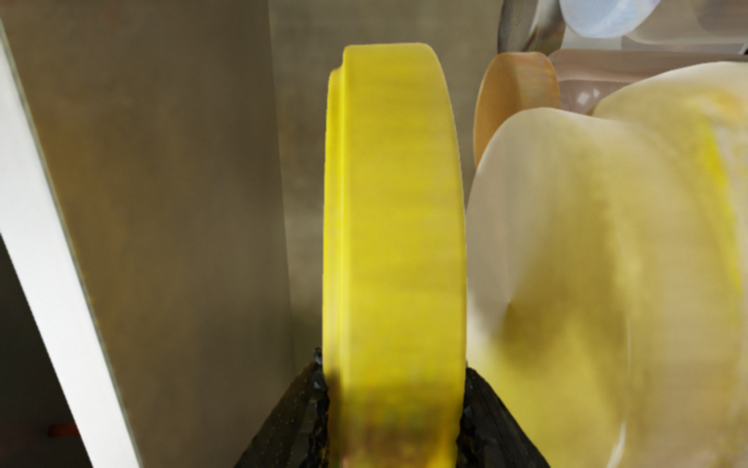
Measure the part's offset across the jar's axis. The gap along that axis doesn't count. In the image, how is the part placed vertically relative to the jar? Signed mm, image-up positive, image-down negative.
+9.2 mm
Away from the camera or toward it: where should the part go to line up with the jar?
Away from it
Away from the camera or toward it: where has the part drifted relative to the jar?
Toward it
